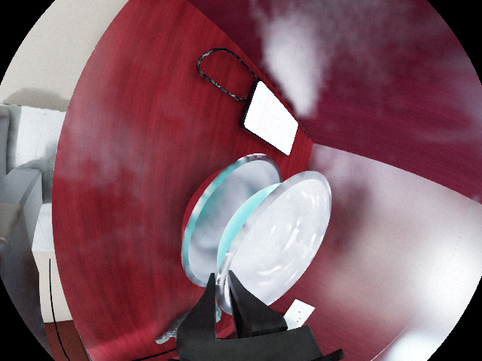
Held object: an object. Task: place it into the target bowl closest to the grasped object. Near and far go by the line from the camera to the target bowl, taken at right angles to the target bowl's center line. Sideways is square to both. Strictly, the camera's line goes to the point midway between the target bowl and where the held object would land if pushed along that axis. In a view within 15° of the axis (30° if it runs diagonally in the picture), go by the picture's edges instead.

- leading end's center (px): (259, 233)
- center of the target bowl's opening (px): (245, 227)
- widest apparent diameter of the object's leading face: 86 px
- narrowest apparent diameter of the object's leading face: 50 px
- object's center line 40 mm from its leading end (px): (284, 250)
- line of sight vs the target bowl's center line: 62°
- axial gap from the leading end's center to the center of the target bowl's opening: 21.2 mm
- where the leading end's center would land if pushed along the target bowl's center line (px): (245, 226)
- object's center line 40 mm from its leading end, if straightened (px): (288, 248)

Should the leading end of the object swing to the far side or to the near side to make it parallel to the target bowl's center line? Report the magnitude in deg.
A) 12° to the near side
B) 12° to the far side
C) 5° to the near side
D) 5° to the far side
A

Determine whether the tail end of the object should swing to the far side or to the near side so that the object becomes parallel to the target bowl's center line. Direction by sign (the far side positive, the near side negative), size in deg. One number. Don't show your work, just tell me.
12

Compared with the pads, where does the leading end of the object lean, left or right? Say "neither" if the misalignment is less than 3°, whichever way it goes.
left

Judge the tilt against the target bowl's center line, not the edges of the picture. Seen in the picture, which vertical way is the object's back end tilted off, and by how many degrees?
Down, 5°

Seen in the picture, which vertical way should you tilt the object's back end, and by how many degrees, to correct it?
Up, 5°
